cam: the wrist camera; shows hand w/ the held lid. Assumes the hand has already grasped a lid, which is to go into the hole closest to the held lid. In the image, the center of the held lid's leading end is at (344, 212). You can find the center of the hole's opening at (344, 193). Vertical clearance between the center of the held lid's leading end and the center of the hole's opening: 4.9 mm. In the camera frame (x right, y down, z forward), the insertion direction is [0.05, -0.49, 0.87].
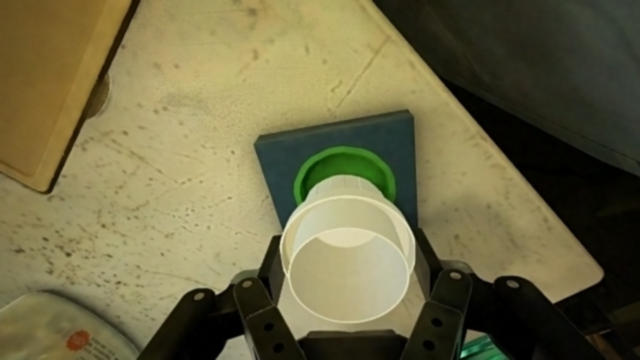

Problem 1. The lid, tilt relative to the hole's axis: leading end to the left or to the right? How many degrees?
0°

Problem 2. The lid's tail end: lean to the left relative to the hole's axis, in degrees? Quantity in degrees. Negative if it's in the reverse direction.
0

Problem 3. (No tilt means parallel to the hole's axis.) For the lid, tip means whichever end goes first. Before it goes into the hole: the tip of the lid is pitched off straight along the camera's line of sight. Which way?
Away from the lens

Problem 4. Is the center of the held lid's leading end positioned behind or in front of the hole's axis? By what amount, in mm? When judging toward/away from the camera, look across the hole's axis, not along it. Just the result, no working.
12.7 mm behind

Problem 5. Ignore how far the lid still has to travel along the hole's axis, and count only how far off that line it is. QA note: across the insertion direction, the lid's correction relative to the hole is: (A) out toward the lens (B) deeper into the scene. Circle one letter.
A
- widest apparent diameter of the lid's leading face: 84 px
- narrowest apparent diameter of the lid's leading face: 72 px
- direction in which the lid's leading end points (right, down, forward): [0.06, -0.38, 0.92]
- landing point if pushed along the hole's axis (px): (344, 208)
